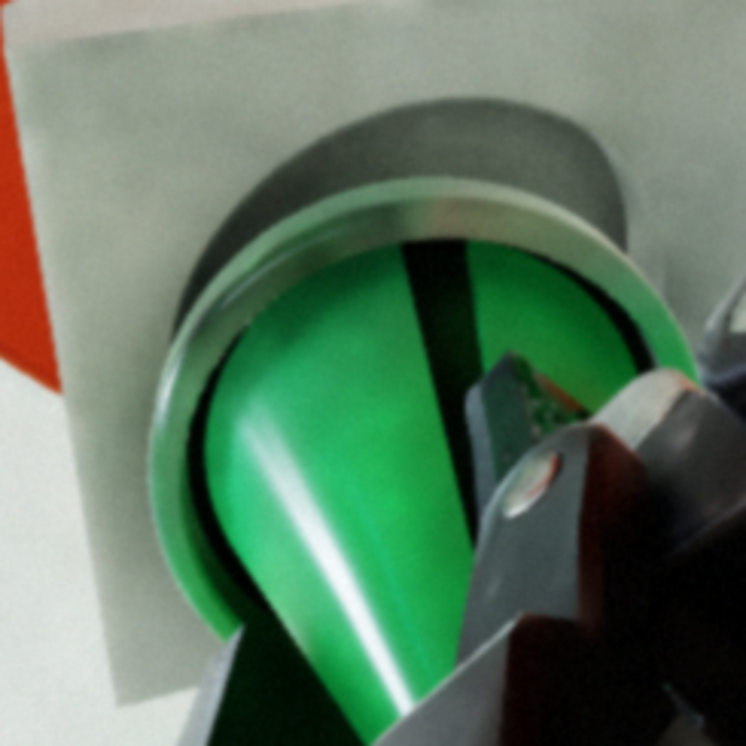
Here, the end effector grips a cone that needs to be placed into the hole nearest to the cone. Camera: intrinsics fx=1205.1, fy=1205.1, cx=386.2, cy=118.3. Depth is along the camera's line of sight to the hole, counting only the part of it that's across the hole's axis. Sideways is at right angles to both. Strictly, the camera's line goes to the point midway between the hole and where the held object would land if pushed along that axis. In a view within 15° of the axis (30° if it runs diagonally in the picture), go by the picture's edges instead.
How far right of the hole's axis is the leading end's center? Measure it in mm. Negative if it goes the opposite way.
-6.9

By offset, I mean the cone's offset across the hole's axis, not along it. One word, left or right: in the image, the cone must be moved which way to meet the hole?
right

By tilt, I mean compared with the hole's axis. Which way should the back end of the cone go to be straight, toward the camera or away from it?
Away from the camera, by 15°.

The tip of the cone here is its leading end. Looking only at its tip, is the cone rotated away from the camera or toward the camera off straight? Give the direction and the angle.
Away from the camera, 15°
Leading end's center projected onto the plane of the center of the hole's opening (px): (402, 391)
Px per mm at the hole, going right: 7.4
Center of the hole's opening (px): (431, 339)

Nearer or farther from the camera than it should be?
farther
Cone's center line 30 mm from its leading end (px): (461, 568)

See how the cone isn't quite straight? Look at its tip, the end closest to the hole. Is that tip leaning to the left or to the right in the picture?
Right
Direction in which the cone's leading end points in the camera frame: [-0.10, -0.22, 0.97]
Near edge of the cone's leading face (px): (303, 207)
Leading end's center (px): (425, 434)
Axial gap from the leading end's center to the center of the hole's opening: 9.6 mm
